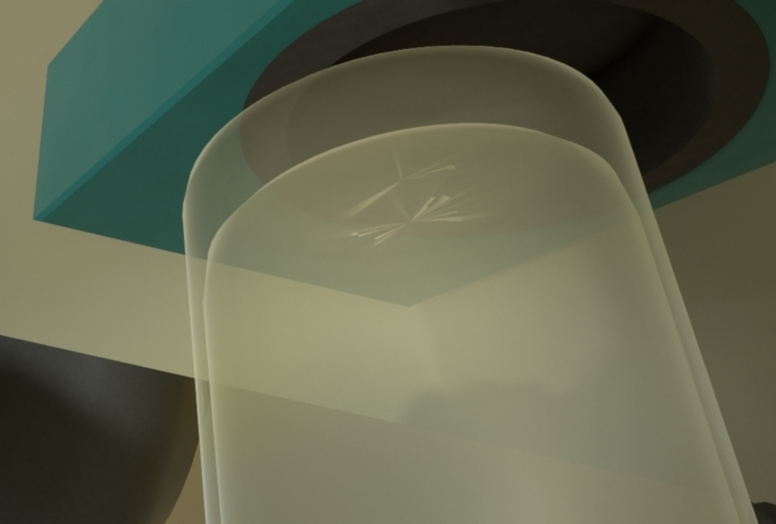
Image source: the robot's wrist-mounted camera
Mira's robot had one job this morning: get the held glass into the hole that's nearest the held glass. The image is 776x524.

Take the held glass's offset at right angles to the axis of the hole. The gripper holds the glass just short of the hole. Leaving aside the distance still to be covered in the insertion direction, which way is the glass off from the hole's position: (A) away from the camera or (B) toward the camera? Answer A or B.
B

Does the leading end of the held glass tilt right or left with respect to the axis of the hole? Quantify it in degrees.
6° left

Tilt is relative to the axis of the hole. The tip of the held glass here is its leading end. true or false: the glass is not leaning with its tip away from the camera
false

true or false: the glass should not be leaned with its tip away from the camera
true

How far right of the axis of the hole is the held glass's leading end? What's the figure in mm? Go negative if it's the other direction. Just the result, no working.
-14.5

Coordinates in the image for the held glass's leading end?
[400, 173]

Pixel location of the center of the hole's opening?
[496, 136]

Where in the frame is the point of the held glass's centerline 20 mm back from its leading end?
[426, 300]

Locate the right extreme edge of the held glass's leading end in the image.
[605, 129]

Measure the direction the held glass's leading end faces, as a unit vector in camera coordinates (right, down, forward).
[-0.16, -0.90, 0.41]

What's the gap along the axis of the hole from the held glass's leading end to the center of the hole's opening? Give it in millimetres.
6.5 mm

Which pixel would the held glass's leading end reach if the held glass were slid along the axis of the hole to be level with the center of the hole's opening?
[397, 133]

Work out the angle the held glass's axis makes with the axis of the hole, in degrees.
6
